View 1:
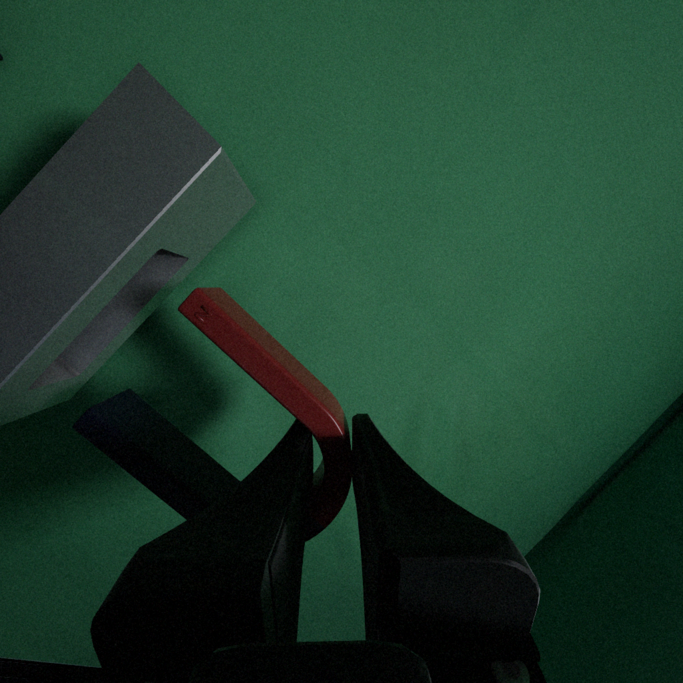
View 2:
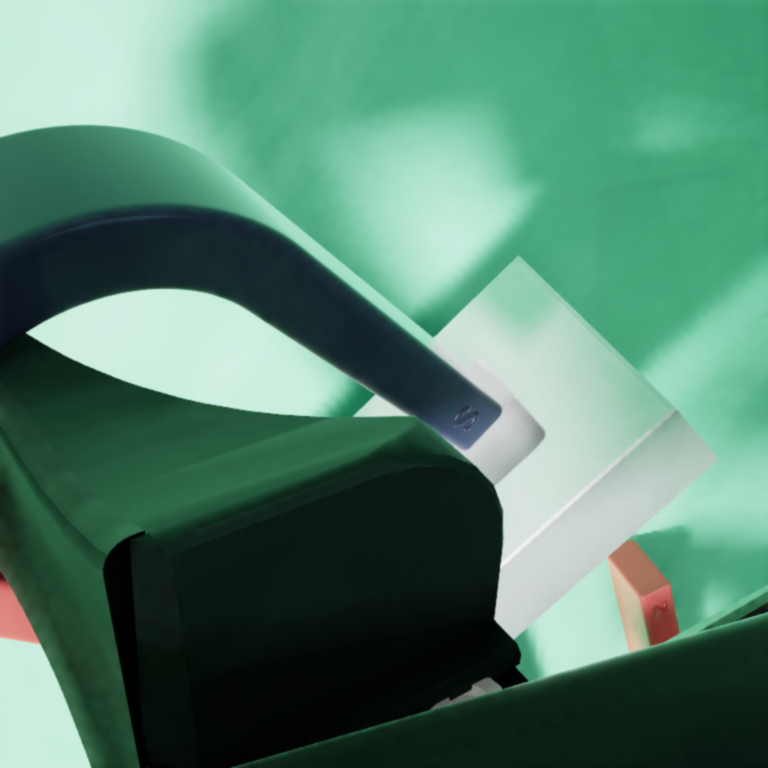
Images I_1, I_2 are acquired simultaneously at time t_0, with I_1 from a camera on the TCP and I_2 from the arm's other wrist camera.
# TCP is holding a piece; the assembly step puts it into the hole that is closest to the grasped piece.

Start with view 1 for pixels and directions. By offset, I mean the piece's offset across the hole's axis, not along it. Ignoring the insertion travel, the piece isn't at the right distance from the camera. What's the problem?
It's too close to the camera.

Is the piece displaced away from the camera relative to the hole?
No

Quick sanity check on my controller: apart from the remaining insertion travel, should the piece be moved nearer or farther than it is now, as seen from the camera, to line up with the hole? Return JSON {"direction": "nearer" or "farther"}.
{"direction": "farther"}
